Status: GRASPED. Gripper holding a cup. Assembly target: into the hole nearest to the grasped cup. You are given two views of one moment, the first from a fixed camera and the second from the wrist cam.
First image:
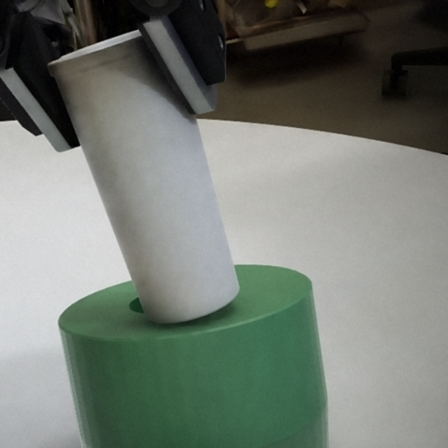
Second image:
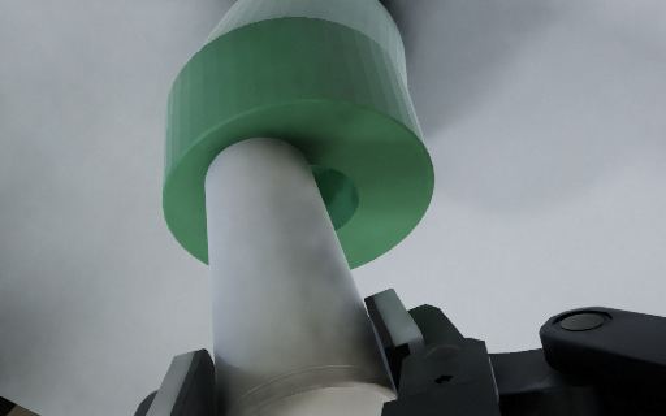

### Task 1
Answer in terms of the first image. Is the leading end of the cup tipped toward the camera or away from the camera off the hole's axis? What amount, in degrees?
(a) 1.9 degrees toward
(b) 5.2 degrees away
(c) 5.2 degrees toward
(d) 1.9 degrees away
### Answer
b

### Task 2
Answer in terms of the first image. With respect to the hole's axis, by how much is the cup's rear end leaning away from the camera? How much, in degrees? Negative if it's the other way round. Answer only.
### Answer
-5.2

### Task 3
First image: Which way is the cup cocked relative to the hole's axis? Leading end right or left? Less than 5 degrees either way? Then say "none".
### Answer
right

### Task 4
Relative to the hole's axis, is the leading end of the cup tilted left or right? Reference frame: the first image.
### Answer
right

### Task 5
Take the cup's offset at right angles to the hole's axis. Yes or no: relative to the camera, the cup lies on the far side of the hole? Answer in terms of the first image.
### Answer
No

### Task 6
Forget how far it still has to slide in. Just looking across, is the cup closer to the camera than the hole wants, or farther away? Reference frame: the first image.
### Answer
closer

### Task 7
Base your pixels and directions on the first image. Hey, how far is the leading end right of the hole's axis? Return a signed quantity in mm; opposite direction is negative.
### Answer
+2.8

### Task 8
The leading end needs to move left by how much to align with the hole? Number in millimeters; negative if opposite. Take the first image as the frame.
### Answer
+2.8

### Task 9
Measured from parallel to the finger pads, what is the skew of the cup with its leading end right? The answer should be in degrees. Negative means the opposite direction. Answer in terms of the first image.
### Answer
+1.0

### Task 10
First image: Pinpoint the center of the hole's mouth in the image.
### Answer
(182, 297)

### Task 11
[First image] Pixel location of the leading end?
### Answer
(192, 302)

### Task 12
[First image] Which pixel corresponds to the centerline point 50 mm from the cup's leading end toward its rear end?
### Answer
(140, 140)

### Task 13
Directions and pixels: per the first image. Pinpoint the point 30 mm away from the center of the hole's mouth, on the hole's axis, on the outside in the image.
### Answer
(166, 204)

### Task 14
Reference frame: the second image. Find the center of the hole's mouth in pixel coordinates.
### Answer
(302, 205)

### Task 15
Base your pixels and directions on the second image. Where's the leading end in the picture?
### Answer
(258, 180)

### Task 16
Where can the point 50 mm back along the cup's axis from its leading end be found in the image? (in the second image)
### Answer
(289, 323)

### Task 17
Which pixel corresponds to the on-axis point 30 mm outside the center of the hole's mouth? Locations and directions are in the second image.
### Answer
(314, 291)

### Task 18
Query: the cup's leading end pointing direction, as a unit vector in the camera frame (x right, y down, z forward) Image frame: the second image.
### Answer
[-0.22, -0.64, 0.74]

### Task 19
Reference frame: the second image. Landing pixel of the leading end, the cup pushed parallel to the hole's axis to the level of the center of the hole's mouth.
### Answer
(257, 171)

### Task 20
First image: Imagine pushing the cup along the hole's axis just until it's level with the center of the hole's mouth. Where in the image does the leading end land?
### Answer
(194, 312)

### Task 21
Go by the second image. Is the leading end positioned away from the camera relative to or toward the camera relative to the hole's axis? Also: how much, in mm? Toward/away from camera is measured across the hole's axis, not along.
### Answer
toward, 16.4 mm
